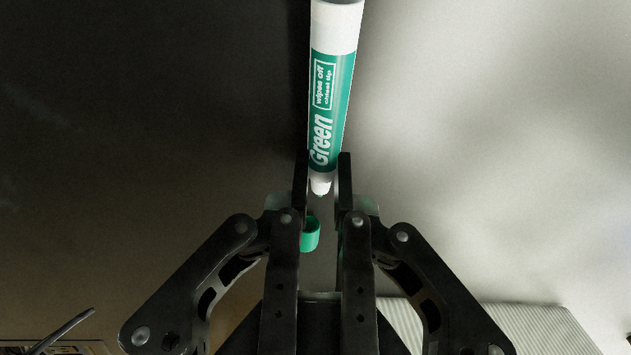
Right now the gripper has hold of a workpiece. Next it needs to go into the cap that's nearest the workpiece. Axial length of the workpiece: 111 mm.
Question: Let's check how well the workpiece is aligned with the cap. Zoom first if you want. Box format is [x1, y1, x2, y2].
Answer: [280, 140, 390, 250]
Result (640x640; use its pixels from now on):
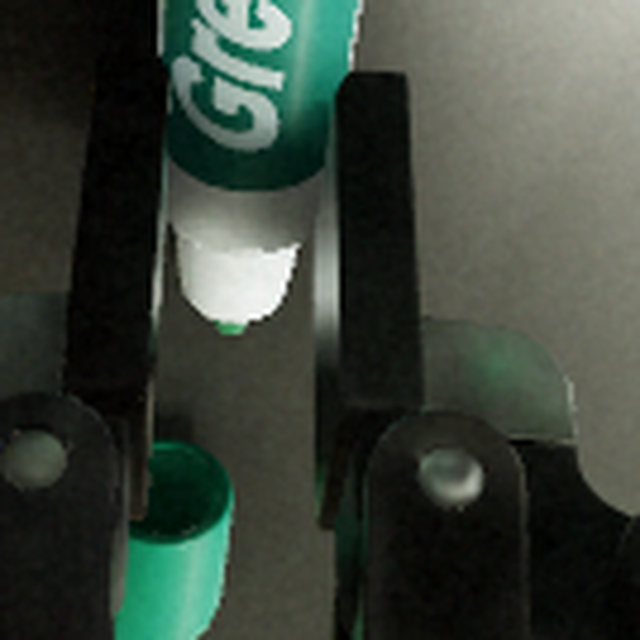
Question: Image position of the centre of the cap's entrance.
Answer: x=164, y=489
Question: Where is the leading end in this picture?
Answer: x=229, y=324
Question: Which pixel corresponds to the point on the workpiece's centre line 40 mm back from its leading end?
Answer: x=254, y=51
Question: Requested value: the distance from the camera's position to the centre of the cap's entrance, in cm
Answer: 20.1 cm
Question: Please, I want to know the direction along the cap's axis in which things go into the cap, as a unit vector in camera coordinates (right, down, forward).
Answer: [-0.06, 0.71, 0.70]
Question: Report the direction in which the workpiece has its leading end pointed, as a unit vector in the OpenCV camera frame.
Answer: [-0.05, 0.67, 0.74]
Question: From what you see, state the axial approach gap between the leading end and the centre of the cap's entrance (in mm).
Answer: 27 mm
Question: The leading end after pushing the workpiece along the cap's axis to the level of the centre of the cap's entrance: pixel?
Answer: x=213, y=472
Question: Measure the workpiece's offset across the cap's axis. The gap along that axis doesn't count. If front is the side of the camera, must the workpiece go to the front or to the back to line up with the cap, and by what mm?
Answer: To the front, 3 mm.
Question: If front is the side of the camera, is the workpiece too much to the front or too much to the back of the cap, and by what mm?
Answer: Too much to the back, 3 mm.
